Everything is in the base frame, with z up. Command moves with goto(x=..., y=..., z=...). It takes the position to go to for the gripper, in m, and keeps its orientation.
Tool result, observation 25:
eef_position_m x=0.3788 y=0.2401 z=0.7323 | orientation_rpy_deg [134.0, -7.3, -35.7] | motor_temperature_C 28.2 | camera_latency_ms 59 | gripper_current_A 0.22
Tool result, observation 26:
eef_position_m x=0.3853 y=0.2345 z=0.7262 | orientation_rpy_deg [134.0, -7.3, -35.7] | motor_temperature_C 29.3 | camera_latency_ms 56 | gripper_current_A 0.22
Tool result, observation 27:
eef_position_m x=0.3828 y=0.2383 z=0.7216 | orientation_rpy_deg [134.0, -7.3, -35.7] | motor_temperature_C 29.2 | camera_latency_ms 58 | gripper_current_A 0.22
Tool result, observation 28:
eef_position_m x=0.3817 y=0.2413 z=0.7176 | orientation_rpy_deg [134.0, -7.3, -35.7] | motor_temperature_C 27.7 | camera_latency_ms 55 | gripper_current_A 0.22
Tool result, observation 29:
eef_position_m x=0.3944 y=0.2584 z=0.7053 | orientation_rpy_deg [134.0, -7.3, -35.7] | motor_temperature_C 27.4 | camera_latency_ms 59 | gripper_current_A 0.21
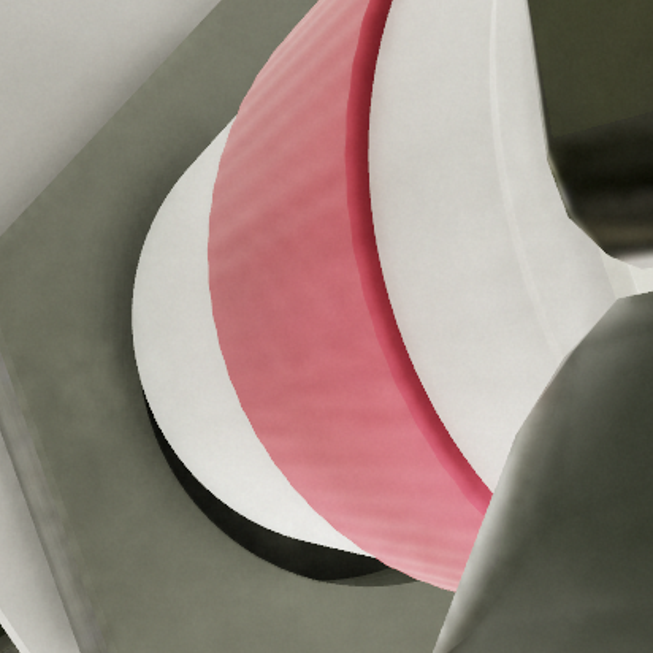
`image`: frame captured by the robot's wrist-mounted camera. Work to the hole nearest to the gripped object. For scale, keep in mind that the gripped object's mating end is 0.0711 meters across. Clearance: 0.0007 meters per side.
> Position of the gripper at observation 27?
x=0.3828 y=0.2383 z=0.7216
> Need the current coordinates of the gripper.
x=0.3944 y=0.2584 z=0.7053
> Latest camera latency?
59 ms
